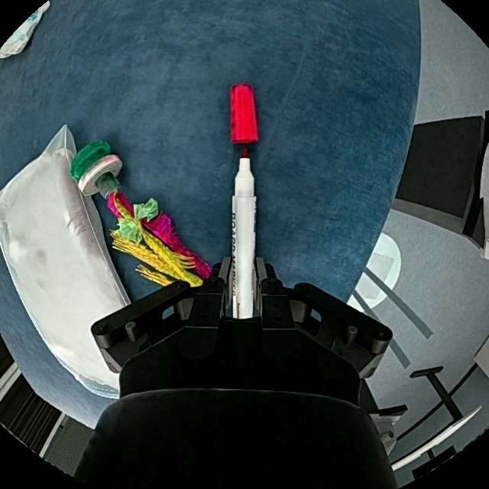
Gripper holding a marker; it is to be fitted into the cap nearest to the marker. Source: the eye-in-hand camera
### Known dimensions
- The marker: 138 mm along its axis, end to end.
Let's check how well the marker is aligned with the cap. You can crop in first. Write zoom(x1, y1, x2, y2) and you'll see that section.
zoom(190, 110, 290, 210)
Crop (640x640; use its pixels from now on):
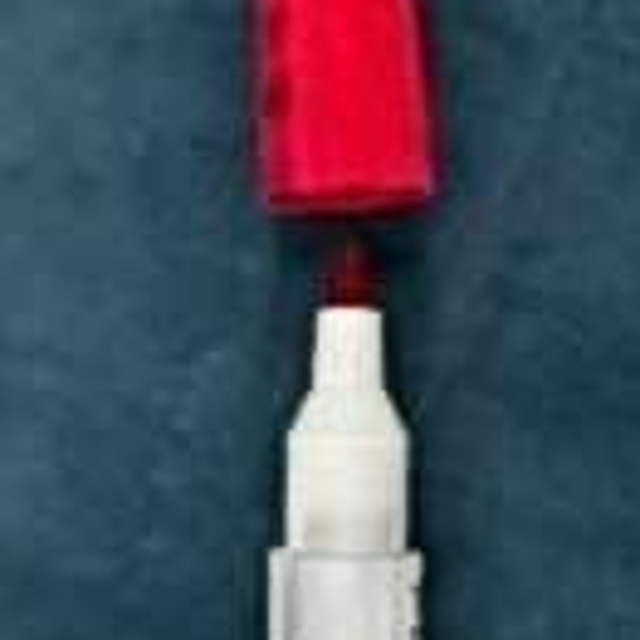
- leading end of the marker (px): (350, 245)
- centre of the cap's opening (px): (348, 198)
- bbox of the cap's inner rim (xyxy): [286, 188, 411, 208]
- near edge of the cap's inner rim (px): (348, 189)
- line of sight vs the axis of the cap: 82°
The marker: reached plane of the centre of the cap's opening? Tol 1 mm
no
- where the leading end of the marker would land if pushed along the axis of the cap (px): (347, 198)
